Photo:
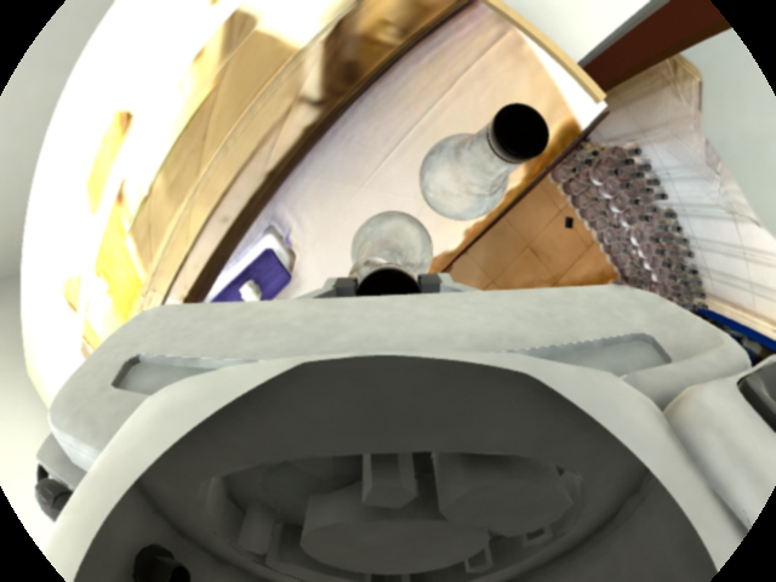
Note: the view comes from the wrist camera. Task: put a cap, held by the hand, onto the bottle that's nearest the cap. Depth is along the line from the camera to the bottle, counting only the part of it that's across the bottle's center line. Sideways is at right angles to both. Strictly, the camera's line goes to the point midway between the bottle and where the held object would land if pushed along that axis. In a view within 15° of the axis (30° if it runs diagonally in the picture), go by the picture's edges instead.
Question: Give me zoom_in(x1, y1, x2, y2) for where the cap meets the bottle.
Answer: zoom_in(310, 220, 480, 390)
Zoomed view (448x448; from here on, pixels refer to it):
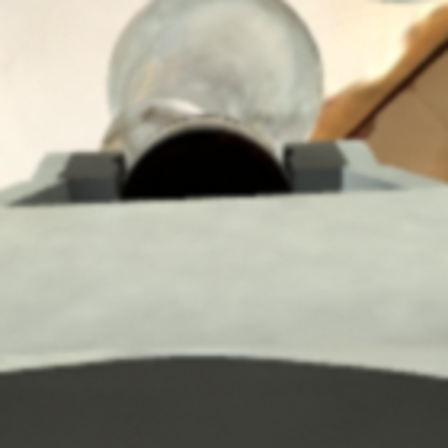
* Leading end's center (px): [206, 193]
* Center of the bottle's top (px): [154, 177]
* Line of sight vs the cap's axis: 14.5°
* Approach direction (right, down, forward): [0.09, -0.24, 0.97]
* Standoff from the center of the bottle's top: 5.3 mm
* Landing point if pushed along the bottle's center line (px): [208, 186]
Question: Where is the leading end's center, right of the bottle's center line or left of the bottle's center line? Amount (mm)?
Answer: Right, 10.0 mm
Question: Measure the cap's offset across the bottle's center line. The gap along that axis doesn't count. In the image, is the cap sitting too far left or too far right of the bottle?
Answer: Right
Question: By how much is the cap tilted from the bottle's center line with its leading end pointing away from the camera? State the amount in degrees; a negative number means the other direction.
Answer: 2.5
